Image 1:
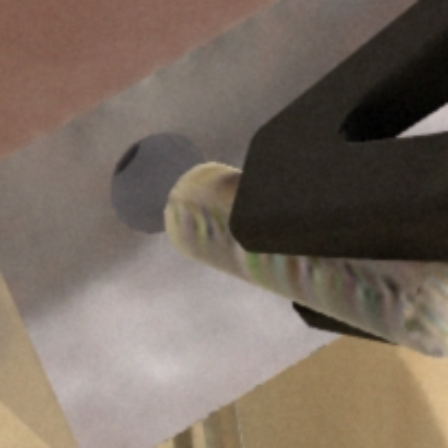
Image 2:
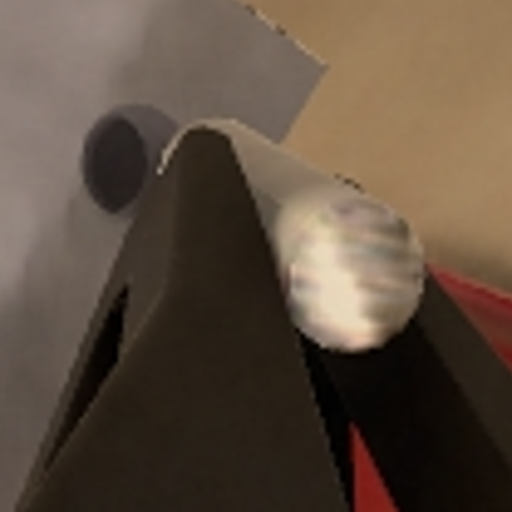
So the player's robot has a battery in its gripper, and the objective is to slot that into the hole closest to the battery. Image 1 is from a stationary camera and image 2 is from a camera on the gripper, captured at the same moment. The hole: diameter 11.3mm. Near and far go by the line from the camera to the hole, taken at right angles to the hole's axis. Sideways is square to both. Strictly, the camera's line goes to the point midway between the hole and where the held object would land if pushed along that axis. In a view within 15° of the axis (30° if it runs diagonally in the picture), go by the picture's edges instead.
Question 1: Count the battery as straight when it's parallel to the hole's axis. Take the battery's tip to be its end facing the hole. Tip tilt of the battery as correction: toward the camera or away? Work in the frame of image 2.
As correction, the tip should be tilted 4° toward the camera.
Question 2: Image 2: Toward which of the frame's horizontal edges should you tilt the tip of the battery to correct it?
Toward the bottom edge
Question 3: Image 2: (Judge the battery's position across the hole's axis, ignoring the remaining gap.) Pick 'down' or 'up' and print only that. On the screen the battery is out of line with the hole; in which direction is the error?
down
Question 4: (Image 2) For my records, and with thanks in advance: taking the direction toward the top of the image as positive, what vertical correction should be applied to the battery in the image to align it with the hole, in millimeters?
+1.0 mm
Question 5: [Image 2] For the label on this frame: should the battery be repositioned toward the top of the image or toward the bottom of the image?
Top
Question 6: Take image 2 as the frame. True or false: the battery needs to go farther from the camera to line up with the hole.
False
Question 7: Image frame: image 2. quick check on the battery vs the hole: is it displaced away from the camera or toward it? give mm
away from the camera, 3.3 mm
